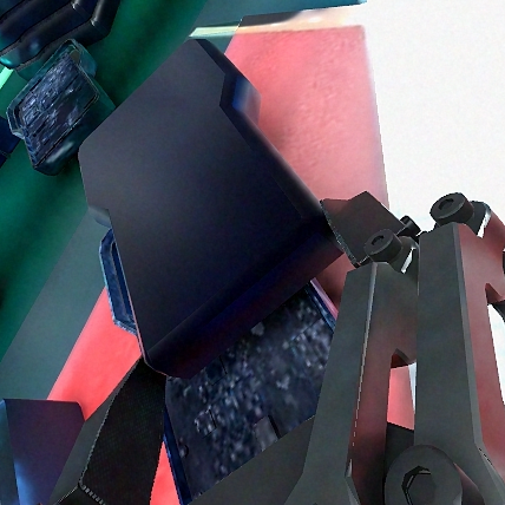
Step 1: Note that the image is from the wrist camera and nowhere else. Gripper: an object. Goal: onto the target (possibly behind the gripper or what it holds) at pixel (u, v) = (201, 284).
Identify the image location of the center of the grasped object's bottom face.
x=199, y=187

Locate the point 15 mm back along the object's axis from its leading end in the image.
x=178, y=173

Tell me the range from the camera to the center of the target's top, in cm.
18.8 cm

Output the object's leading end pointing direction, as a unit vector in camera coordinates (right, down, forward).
[0.54, 0.46, 0.70]

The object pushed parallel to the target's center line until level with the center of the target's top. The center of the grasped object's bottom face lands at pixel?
x=214, y=198

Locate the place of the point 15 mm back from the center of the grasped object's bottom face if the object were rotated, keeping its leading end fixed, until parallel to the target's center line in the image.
x=178, y=173

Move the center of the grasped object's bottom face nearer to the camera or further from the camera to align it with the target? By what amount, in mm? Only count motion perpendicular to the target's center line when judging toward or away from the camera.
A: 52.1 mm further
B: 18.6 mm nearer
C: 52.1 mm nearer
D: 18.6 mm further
B

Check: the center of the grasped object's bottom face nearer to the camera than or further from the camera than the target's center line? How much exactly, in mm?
18.6 mm further

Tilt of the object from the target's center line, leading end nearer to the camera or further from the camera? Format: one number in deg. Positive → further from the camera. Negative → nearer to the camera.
-1

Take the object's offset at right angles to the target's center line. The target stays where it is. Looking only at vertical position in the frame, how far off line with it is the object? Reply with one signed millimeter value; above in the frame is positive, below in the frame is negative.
+37.6 mm

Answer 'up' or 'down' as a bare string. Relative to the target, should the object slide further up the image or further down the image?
down

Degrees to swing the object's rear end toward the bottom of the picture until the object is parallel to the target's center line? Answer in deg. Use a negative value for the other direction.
0
